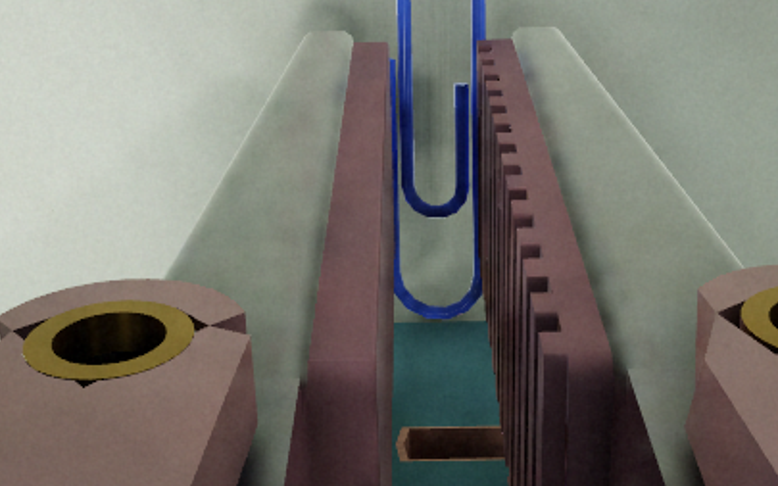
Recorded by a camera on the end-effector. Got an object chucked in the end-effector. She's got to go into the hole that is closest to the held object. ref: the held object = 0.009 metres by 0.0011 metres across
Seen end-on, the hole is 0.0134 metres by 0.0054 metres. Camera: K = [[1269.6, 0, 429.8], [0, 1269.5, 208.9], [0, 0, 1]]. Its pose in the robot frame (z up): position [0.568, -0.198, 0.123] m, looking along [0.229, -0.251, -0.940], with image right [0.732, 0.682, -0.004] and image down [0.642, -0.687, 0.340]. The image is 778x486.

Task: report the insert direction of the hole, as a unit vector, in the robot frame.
[0.70, -0.72, 0.00]

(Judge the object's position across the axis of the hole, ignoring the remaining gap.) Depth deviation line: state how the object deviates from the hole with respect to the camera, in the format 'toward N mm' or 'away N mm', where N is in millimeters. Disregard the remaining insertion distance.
away 2.6 mm

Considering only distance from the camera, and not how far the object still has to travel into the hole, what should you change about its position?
Move it closer to the camera

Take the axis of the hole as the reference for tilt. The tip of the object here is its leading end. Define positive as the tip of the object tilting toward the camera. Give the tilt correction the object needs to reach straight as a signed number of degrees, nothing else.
-3

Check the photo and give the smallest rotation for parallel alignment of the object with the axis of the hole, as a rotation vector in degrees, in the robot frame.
[2, 2, 0]

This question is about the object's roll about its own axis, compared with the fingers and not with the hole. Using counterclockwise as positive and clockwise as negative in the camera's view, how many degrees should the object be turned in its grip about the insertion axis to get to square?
+11°

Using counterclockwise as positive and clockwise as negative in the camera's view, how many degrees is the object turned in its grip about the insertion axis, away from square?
-11°

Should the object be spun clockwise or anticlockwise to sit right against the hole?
anticlockwise

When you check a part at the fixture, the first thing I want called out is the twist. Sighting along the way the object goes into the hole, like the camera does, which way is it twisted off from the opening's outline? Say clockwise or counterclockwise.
clockwise

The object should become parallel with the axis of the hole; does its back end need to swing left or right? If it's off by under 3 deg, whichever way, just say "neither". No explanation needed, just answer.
neither

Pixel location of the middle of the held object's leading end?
(437, 318)

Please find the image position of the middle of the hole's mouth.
(477, 442)

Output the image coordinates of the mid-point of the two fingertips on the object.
(435, 154)

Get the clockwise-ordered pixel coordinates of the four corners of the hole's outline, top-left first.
(404, 429), (547, 426), (553, 457), (403, 459)

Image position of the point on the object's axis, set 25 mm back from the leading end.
(432, 43)

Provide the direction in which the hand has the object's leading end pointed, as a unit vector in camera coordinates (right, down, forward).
[0.02, 0.96, 0.28]

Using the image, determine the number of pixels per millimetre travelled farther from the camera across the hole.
5.6

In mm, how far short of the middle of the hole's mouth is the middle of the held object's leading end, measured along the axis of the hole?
11.3 mm

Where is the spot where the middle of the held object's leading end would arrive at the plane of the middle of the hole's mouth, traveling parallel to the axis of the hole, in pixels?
(439, 429)

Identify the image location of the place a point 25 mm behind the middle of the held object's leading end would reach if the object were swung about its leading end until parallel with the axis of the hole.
(432, 46)
